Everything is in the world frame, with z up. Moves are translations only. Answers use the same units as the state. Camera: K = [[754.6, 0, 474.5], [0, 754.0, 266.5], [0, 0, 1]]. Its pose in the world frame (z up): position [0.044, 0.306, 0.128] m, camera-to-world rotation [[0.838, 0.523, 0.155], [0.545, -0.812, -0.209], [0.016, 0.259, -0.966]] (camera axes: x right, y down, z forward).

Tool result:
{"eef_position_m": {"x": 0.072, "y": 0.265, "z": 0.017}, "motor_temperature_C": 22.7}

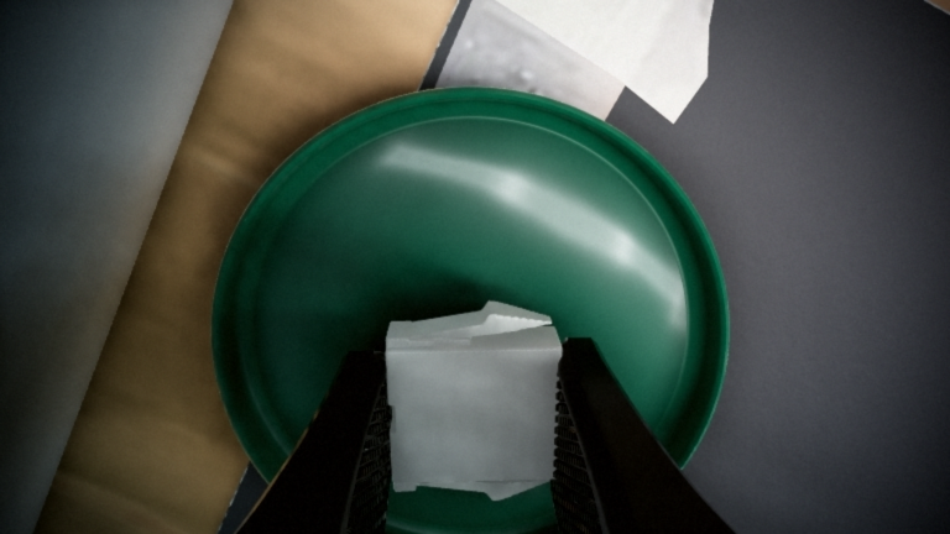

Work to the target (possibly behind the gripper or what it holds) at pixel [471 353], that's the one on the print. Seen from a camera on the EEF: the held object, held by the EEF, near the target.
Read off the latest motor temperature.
22.7 C

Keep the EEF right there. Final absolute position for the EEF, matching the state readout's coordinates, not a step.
{"x": 0.072, "y": 0.265, "z": 0.017}

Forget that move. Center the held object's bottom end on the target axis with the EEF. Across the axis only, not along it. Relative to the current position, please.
{"x": -0.003, "y": 0.003, "z": 0.000}
